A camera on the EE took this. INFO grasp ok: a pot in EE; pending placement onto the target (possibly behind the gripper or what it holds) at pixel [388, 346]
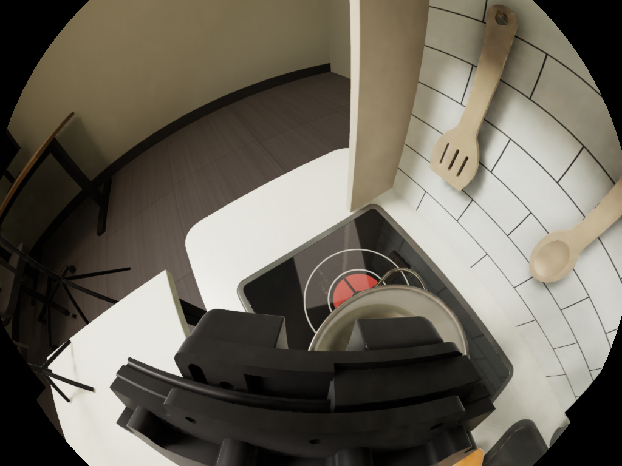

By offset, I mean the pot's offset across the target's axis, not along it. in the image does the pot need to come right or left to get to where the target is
right
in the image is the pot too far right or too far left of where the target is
too far left
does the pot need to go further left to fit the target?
no
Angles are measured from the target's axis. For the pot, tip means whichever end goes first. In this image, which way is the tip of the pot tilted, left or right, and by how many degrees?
Left, 5 degrees
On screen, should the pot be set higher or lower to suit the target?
higher
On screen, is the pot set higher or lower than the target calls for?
lower
